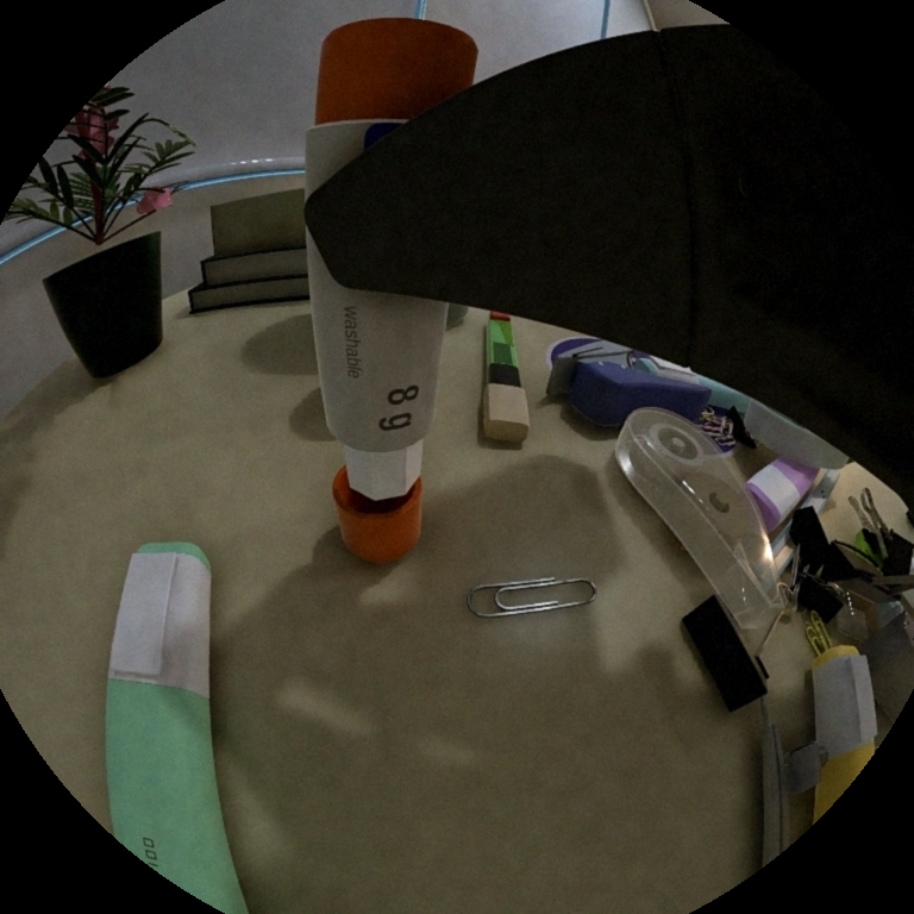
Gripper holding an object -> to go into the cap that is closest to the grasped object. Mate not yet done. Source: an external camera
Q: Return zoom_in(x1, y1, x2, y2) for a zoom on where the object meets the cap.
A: zoom_in(100, 230, 500, 630)
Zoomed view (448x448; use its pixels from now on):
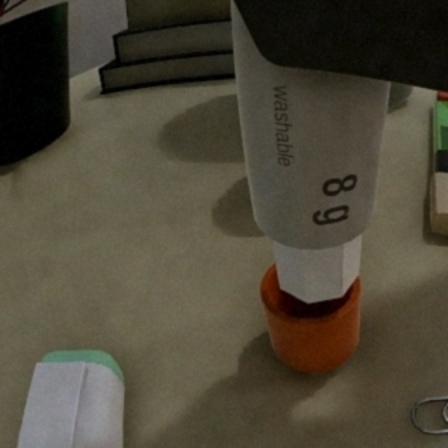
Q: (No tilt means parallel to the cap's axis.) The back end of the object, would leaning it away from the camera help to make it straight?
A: Yes
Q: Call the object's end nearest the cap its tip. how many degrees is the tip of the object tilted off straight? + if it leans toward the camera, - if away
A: -6°
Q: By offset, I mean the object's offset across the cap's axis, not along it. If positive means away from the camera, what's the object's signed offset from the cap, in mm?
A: -1.1 mm
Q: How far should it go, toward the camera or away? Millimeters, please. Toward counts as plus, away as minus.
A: -1.1 mm
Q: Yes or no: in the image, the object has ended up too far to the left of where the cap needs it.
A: No
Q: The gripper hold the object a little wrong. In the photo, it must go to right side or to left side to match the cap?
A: Left side
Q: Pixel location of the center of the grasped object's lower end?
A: (316, 268)
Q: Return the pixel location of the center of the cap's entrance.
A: (310, 284)
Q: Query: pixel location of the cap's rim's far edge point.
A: (308, 255)
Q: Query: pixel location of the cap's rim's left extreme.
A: (266, 287)
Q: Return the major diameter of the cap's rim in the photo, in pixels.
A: 87 px
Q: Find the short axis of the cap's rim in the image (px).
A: 63 px
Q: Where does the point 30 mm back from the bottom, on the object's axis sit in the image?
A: (313, 136)
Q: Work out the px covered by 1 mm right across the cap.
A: 4.7
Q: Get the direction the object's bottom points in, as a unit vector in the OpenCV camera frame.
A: [-0.13, 0.66, 0.74]
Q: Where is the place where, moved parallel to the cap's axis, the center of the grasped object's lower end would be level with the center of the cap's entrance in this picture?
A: (317, 288)
